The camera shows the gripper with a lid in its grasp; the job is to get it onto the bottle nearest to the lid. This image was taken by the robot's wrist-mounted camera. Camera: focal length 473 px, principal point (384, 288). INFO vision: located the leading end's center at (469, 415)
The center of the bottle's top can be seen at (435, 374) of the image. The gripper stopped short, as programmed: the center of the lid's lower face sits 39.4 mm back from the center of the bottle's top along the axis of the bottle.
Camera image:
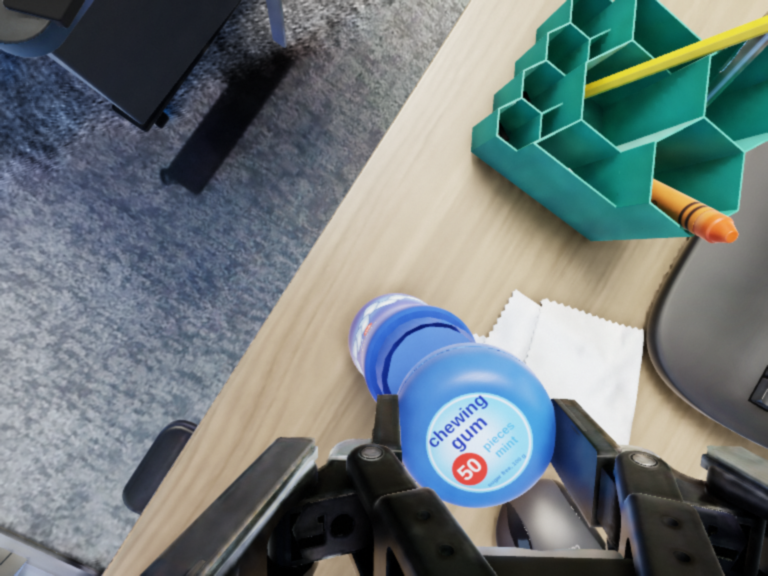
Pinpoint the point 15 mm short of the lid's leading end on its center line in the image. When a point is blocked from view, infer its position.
(475, 435)
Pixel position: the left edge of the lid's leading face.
(392, 413)
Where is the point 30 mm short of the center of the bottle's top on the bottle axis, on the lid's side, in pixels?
(457, 395)
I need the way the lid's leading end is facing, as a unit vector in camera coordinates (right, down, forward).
[0.04, -0.16, 0.99]
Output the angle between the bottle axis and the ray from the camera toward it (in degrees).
21.6
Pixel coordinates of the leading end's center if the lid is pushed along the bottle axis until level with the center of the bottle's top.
(438, 385)
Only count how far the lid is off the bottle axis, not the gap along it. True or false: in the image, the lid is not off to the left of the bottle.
True
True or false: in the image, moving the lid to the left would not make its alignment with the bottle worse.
True
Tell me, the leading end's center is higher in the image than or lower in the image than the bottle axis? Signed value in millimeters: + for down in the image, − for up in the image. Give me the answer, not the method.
4.7
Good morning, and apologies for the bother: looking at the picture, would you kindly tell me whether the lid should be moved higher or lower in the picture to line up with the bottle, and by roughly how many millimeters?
Higher, by 4.7 mm
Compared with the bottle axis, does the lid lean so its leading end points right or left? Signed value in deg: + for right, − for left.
12.2
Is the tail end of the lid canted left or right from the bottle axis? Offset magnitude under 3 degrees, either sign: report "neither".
Left
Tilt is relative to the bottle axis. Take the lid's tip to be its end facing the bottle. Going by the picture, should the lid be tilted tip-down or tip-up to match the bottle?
tip-down
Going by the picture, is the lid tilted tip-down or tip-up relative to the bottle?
tip-up
